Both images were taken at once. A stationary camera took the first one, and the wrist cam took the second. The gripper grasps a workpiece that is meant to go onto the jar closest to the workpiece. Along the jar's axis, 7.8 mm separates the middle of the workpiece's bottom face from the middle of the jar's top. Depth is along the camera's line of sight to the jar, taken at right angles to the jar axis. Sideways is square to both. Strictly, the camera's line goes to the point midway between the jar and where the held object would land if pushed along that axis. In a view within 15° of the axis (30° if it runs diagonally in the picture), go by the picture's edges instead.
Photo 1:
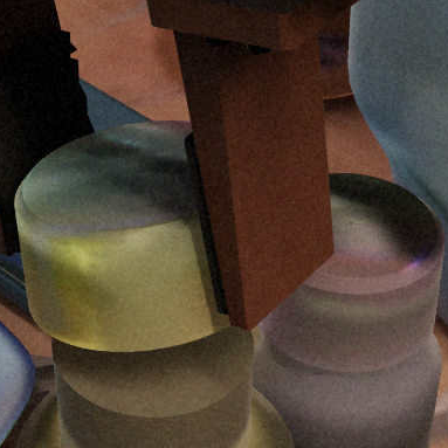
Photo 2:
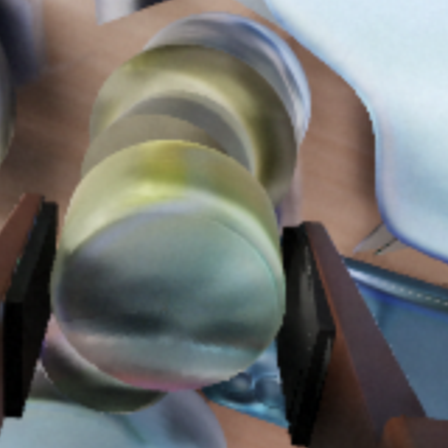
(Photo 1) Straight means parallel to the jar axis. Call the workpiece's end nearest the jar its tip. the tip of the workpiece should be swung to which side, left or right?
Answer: left

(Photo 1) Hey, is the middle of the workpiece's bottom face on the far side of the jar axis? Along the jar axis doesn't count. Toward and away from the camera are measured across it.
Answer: yes

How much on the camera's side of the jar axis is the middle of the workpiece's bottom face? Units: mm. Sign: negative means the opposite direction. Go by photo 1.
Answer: -8

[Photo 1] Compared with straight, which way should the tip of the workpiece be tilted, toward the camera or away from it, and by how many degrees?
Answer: Away from the camera, 12°

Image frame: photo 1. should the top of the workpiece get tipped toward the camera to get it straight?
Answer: yes
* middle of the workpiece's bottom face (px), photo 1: [152, 280]
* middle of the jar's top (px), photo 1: [153, 342]
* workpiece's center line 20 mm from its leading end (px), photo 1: [138, 186]
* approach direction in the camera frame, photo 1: [-0.02, 0.79, 0.61]
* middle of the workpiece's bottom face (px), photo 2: [171, 240]
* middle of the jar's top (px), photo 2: [159, 194]
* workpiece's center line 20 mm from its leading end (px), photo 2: [168, 298]
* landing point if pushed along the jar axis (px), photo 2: [179, 224]
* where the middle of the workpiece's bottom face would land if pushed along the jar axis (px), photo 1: [153, 311]

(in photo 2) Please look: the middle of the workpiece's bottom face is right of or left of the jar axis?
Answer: right

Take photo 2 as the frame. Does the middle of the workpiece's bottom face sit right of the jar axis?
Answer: yes

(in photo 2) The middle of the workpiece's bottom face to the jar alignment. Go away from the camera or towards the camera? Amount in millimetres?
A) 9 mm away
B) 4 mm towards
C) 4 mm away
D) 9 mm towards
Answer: B

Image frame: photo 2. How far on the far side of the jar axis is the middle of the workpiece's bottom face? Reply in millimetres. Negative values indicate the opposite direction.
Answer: 4
